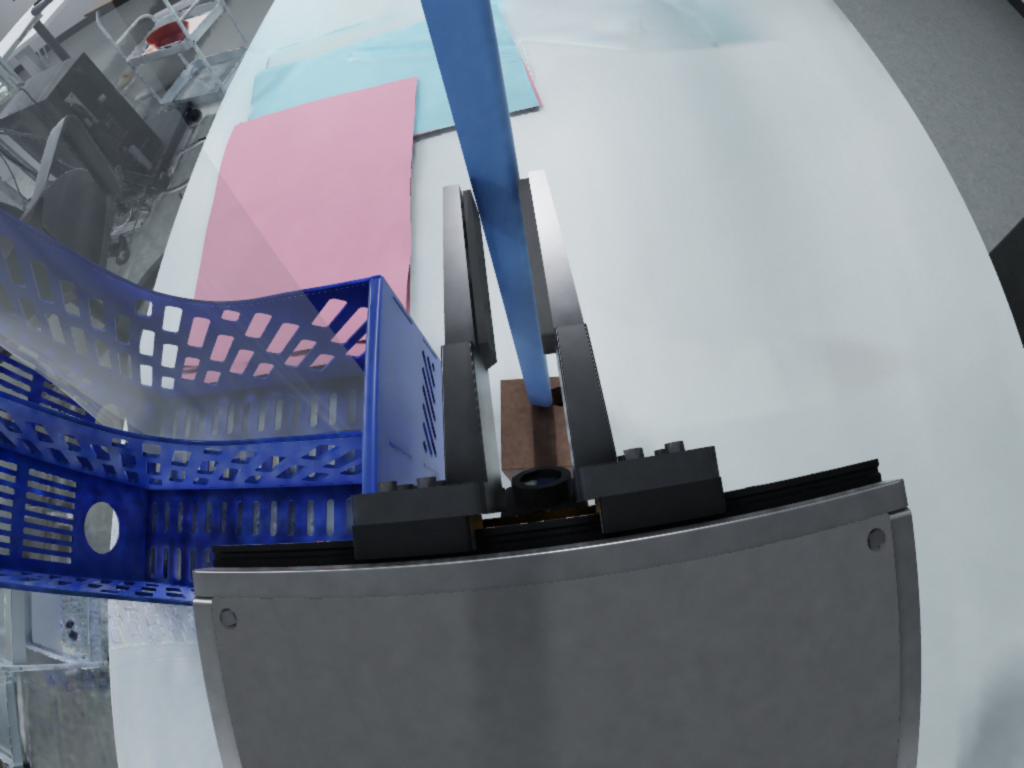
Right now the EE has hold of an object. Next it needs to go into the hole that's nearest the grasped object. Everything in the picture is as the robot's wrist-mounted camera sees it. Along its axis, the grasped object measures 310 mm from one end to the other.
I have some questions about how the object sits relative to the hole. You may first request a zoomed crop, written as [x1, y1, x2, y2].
[490, 350, 590, 450]
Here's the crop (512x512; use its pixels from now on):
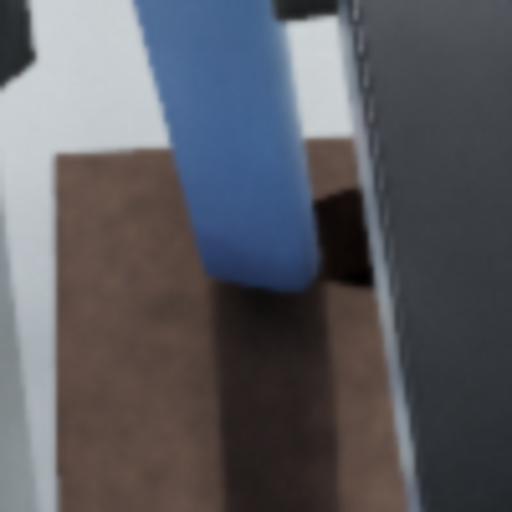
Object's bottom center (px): (262, 260)
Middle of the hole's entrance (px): (339, 238)
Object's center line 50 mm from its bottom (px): (228, 90)
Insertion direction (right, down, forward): [0.13, 0.34, 0.93]
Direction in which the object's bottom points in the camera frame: [0.12, 0.35, 0.93]
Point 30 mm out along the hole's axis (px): (322, 145)
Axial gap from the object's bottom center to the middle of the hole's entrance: 3 mm
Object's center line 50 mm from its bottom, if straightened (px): (218, 95)
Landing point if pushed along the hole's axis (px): (264, 267)
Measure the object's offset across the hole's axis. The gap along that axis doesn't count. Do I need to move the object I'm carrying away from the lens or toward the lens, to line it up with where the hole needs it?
I need to move it away from the lens.
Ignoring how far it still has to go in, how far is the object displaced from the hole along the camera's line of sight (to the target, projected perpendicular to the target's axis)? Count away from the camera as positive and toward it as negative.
-1 mm
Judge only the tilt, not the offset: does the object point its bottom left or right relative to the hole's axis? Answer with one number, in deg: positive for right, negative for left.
-1
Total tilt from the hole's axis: 1°
